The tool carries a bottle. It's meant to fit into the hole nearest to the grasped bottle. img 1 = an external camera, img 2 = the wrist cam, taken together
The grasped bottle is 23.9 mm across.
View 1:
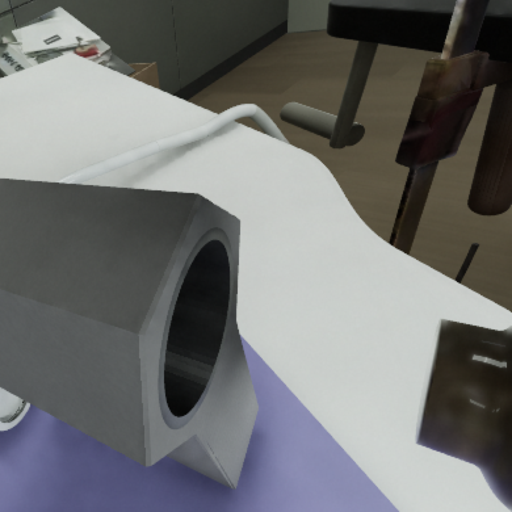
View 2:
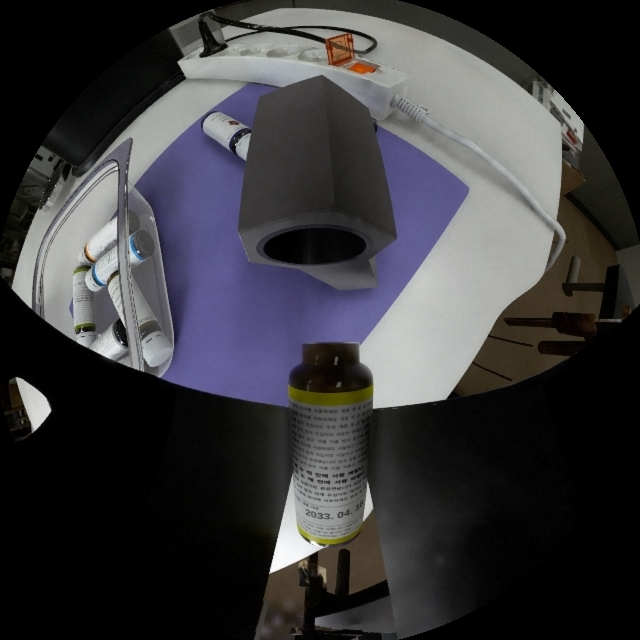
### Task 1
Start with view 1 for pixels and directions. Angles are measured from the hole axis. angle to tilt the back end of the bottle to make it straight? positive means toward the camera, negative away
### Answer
-1.5°
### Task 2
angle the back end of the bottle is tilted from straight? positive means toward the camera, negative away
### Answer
+1.5°
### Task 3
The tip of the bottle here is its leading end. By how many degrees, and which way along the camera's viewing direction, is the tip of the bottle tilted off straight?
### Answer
1.5° away from the camera
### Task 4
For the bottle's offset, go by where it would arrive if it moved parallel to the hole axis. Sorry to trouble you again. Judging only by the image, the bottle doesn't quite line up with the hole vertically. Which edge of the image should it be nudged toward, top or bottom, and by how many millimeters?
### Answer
Bottom, 1 mm
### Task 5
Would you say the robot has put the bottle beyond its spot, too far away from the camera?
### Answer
Yes
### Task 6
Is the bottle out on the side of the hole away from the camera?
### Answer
Yes
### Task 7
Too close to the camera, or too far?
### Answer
Too far.
